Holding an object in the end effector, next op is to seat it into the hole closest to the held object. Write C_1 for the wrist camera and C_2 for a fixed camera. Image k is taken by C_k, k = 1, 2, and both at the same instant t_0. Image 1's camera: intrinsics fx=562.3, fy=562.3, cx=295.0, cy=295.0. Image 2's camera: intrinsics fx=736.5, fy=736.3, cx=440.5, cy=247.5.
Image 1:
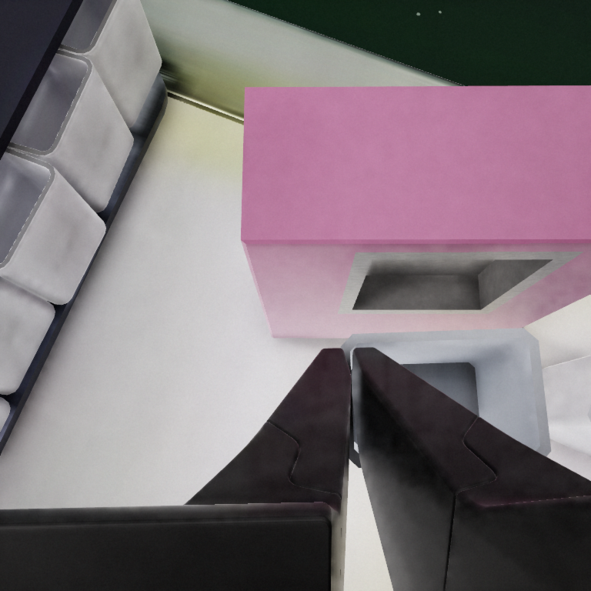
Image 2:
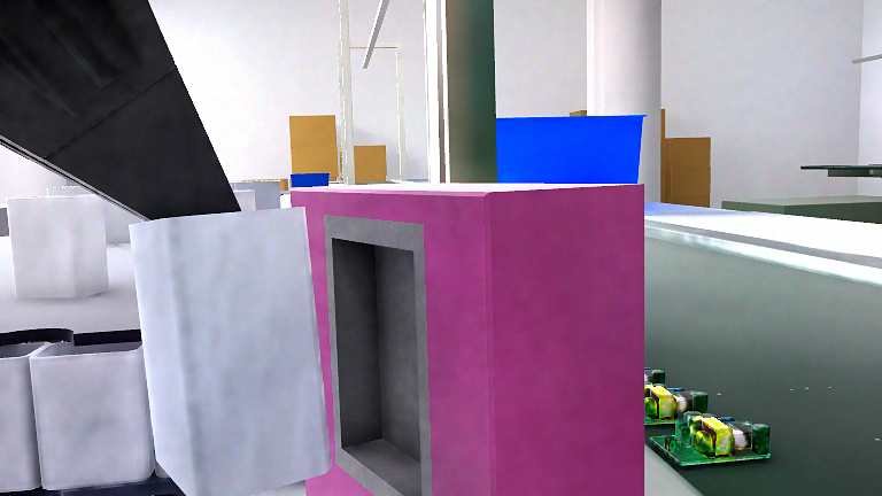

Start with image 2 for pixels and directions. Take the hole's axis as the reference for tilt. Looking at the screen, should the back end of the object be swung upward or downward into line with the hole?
upward
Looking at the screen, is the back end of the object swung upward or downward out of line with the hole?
downward
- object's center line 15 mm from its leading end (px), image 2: [211, 343]
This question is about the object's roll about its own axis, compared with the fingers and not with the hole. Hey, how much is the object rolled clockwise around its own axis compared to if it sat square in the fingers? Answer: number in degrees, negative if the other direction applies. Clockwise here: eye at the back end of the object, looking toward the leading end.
-5
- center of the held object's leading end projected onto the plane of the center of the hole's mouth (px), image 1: [417, 280]
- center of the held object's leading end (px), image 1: [421, 346]
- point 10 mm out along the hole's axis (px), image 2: [327, 370]
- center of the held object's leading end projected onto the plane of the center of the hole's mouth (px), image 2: [359, 319]
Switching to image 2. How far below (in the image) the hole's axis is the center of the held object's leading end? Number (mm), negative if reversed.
-9.0
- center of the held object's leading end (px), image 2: [287, 330]
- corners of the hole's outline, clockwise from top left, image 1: [372, 259], [553, 259], [480, 310], [352, 310]
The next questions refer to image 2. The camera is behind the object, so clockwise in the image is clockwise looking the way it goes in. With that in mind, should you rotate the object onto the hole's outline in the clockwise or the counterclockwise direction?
Rotate it in the clockwise direction.
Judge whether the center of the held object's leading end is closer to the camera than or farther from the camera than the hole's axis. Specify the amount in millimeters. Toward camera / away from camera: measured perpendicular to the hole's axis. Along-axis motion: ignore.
3.8 mm farther
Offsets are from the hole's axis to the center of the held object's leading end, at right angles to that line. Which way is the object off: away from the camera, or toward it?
away
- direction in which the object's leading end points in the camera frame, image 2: [0.84, -0.11, 0.53]
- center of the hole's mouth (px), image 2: [373, 361]
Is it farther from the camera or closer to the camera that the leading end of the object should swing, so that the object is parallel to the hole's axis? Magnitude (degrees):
1° closer
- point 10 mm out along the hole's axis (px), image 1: [437, 328]
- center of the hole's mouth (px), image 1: [435, 289]
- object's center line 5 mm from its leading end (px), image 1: [422, 368]
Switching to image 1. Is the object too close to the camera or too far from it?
Too close
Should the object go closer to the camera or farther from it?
Farther
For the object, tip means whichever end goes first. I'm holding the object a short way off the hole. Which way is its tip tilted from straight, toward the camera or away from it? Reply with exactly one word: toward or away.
toward
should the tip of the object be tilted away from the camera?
yes
